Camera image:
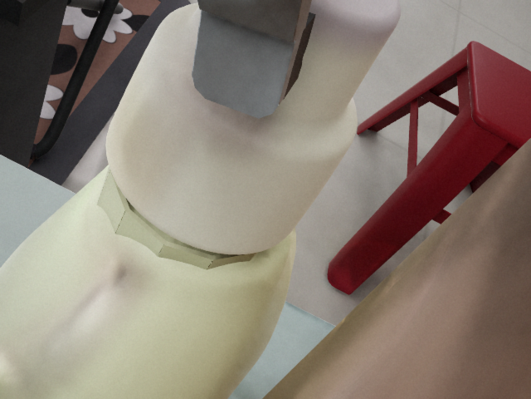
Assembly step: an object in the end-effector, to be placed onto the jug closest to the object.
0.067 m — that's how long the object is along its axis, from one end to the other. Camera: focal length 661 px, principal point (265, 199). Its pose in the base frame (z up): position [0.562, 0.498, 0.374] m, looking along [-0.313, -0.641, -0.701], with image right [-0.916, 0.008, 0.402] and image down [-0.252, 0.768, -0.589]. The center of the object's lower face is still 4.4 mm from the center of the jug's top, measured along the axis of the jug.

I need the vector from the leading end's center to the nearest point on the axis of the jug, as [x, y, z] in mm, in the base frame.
[0.0, 0.2, 0.0]

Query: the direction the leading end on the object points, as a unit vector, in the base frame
[0.05, 0.07, -1.00]

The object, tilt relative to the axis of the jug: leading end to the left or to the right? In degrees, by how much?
1° left

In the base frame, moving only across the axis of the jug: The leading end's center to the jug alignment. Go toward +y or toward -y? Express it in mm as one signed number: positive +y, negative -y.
0.2

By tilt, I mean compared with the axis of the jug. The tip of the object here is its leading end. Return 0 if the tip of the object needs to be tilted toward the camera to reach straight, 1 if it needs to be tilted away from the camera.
1

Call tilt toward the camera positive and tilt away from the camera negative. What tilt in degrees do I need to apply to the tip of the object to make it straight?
-4°
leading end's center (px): (206, 171)
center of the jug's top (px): (201, 181)
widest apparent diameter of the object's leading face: 209 px
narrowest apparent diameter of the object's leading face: 136 px
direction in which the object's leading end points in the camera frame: [-0.44, 0.63, 0.64]
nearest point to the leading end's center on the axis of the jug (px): (206, 172)
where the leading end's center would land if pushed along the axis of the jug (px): (201, 181)
